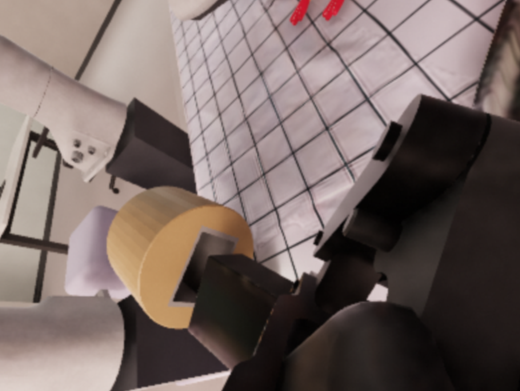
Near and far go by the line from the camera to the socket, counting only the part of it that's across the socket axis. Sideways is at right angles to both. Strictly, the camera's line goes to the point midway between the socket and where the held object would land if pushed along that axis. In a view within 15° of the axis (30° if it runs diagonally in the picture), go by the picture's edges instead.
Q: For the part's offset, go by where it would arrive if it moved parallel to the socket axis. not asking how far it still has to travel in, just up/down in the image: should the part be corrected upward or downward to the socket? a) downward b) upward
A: b
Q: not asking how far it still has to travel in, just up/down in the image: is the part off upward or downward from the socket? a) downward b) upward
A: a
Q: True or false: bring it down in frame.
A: False
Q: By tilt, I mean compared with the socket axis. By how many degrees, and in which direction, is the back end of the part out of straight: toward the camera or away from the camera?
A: 5°, away from the camera
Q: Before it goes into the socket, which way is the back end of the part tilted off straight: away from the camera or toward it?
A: The back end is tilted 5° away from the camera.
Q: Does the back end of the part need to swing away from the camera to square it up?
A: No
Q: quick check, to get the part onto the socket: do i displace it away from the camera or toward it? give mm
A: away from the camera, 3.2 mm
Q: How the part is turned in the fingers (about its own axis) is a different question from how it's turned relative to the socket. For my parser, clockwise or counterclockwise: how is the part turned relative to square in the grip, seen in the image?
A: counterclockwise
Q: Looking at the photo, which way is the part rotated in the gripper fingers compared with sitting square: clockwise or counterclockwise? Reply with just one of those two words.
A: counterclockwise
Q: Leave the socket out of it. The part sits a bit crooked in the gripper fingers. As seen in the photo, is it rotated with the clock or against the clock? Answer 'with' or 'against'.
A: against
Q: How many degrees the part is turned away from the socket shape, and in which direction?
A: 11° counterclockwise
